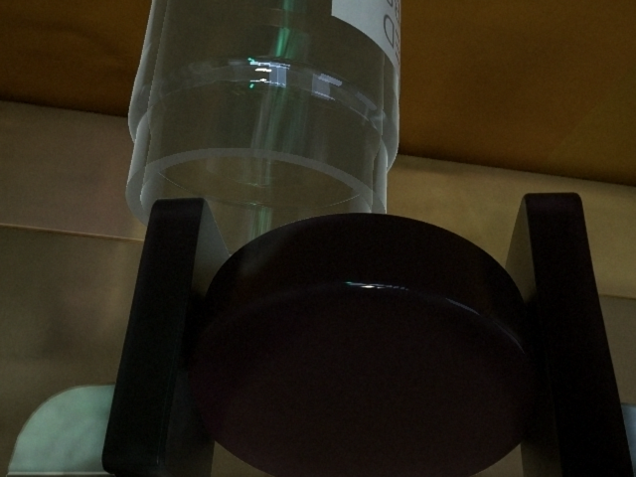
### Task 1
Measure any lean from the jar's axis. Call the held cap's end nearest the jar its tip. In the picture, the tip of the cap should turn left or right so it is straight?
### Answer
left

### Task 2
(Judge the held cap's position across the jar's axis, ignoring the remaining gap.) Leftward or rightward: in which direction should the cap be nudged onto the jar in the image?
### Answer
Leftward

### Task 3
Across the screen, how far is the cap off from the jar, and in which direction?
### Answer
16.2 mm to the right

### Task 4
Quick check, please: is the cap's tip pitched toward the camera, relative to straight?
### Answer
No

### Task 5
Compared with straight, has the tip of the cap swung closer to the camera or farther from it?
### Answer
farther

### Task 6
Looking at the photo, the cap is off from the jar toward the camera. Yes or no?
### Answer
Yes
